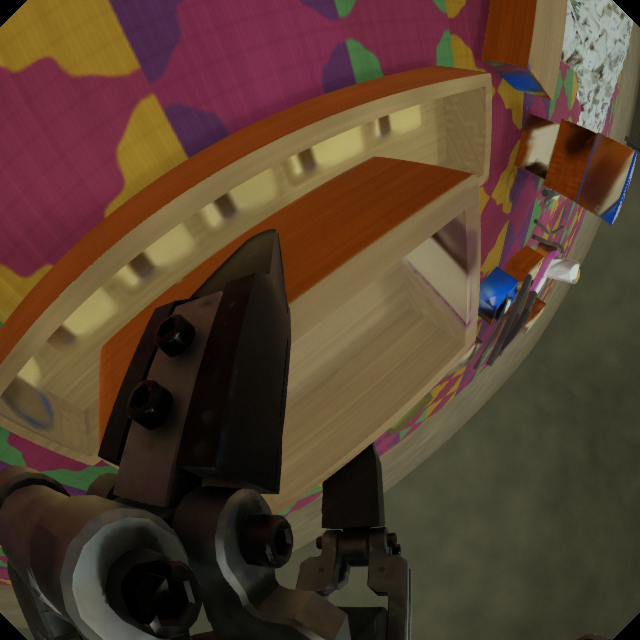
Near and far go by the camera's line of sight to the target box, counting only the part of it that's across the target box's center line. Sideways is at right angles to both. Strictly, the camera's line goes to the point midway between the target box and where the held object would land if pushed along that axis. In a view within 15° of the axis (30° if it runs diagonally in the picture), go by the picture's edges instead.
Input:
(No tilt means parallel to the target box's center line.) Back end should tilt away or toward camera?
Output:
away
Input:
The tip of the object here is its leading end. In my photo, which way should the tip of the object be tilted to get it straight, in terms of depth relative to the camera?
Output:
Toward the camera
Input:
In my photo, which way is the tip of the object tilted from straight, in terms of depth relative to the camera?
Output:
Away from the camera
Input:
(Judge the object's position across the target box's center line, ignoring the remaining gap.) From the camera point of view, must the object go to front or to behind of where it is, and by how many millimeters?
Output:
To front, 9 mm
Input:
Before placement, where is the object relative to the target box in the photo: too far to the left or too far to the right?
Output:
It's too far to the left.
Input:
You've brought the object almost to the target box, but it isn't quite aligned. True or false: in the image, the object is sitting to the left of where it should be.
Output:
True
